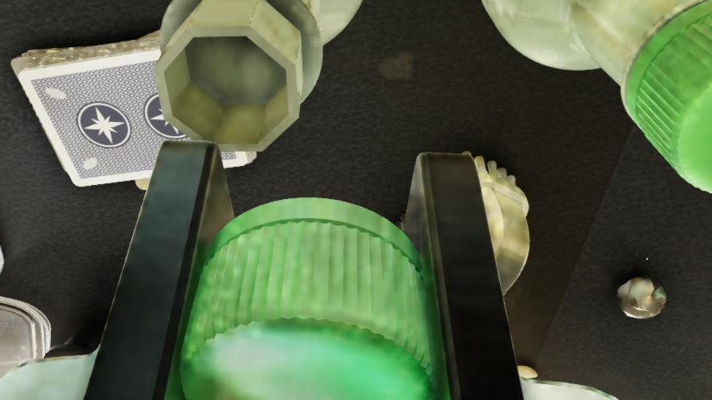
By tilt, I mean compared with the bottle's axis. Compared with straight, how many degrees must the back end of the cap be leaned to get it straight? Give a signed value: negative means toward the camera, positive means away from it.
-2°
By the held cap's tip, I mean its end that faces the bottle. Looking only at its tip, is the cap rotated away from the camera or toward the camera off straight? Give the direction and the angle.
Toward the camera, 2°
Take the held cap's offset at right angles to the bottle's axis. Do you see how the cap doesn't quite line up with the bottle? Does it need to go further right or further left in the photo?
It needs to go further left.
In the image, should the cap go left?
Yes
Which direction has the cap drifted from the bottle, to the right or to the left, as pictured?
It has drifted to the right.
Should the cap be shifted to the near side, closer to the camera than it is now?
Yes
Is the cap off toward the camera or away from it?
away
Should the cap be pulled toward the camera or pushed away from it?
pulled
